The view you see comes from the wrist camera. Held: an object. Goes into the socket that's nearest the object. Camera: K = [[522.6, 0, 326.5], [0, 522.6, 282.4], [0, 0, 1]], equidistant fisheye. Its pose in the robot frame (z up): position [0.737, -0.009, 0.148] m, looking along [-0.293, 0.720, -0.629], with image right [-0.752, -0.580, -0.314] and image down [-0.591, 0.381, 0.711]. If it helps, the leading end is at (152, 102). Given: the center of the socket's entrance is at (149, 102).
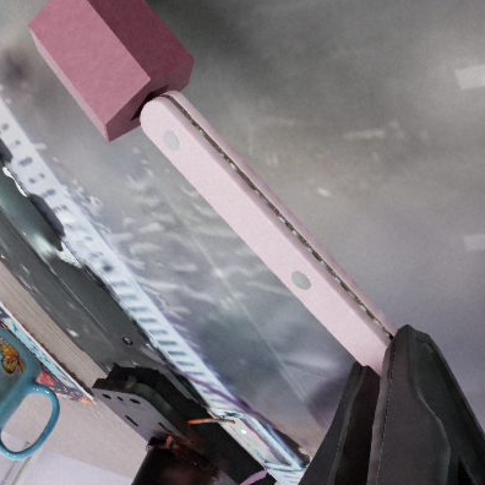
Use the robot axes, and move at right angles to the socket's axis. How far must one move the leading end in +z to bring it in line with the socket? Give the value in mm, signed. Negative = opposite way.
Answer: -6
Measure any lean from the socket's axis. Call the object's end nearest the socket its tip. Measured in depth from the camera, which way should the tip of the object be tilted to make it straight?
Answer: Toward the camera
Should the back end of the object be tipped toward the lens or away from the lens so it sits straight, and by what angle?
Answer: Away from the lens, 3°
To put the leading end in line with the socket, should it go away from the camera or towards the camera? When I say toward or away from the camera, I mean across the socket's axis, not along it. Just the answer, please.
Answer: away
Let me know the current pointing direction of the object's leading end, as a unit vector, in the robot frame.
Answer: [0.98, -0.01, -0.20]
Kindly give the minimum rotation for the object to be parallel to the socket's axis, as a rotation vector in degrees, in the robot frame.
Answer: [-1, 1, -4]
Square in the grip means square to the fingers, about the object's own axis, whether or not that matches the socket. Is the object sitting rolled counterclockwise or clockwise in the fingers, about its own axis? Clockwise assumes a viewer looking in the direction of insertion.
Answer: counterclockwise
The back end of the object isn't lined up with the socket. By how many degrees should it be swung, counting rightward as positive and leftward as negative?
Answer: -3°
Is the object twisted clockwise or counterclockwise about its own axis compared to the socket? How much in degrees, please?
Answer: 1° counterclockwise
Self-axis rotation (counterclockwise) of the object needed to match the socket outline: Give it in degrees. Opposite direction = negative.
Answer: -1
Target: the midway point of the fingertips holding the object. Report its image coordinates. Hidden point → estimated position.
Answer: (423, 371)
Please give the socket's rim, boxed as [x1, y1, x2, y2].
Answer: [128, 82, 171, 121]
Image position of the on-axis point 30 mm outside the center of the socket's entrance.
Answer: (220, 189)
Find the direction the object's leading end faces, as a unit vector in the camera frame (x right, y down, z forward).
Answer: [-0.67, -0.73, -0.17]
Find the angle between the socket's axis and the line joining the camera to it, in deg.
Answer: 75
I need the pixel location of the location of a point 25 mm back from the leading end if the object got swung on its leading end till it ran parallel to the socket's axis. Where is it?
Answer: (215, 179)
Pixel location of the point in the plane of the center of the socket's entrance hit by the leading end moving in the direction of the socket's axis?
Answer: (145, 93)
